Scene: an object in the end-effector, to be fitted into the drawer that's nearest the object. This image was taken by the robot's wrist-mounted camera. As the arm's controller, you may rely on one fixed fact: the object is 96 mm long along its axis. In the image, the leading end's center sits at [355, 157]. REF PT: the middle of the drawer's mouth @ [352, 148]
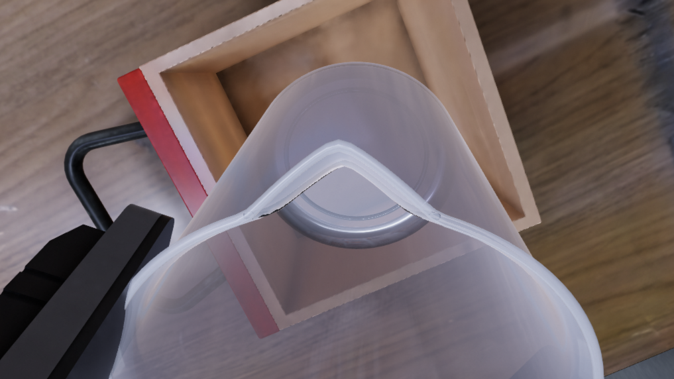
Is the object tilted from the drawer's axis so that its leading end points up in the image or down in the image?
Up

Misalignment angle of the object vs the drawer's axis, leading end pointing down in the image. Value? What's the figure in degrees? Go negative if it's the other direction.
-14

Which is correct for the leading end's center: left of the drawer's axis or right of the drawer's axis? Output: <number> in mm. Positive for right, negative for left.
+0.6

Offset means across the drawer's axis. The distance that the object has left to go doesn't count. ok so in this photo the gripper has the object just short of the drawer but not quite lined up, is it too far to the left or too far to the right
too far to the right

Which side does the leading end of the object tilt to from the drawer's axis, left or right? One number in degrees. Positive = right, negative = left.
+5

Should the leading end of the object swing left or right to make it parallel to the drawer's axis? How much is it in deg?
5° left

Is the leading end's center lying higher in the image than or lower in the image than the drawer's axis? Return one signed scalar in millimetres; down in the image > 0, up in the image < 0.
+1.5

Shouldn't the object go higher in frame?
Yes

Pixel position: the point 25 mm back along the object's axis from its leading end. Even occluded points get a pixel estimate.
[354, 192]

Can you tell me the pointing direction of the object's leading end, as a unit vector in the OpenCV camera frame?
[0.05, -0.48, 0.88]

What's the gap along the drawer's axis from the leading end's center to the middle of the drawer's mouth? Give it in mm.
Unclear from nearly end-on: about 4 to 21 mm. A side view would help.

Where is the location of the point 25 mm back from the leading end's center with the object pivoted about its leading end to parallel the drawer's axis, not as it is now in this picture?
[362, 173]

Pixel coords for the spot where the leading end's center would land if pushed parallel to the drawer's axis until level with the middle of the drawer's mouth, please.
[353, 152]

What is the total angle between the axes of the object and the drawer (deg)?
15
